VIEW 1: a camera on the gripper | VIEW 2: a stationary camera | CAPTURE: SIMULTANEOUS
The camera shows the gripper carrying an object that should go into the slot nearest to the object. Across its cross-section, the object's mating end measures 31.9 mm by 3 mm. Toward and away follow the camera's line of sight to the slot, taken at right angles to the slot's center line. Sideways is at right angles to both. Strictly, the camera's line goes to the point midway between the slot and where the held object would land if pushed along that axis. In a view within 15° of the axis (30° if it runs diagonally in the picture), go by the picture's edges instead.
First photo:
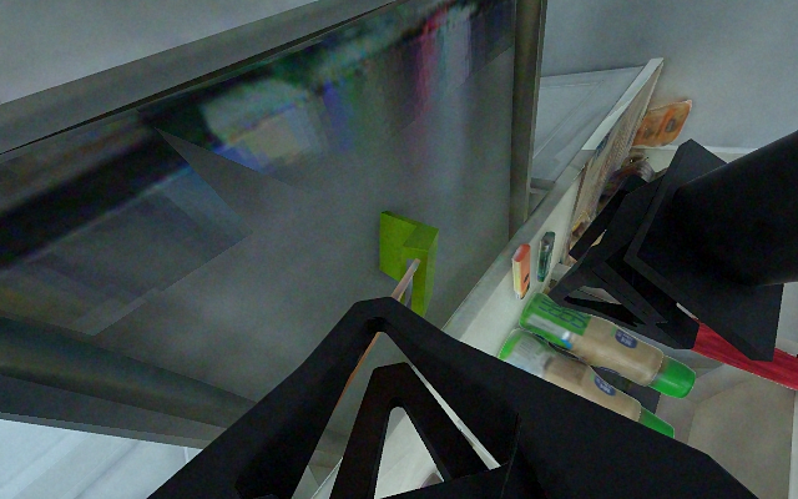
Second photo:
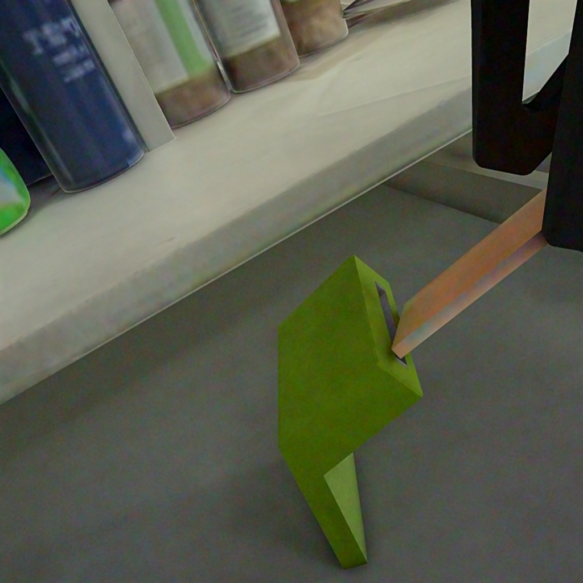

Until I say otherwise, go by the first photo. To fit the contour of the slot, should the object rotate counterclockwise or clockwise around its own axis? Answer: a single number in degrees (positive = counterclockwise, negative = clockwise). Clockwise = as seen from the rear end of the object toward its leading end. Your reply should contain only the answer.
+21

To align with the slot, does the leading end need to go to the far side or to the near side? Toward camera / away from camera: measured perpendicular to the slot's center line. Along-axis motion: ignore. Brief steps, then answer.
The first photo: leading end at (406, 281), slot at (408, 287)
The second photo: leading end at (401, 329), slot at (390, 321)
Let g be the gap along the axis, d the offset away from the first photo's camera, and s the offset to the right in the first photo
s ≈ -2.5 mm
In the first photo it looks -2.3 mm out along the axis: 0.61 g + 0.79 d + 0.01 s = -2.3
In the second photo it looks 0.8 mm out along the axis: 0.95 g + 0.29 d - 0.06 s = 0.8
Solving: g = 2.0 mm, d = -4.5 mm
Answer: far side

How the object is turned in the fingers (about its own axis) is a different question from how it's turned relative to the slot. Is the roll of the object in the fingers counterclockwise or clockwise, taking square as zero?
clockwise
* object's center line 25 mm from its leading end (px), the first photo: (389, 309)
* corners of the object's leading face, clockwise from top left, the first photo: (415, 257), (421, 260), (398, 302), (394, 299)
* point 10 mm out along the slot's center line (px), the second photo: (419, 295)
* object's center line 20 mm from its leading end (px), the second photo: (466, 277)
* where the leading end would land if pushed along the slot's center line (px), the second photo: (395, 334)
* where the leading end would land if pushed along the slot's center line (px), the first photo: (407, 279)
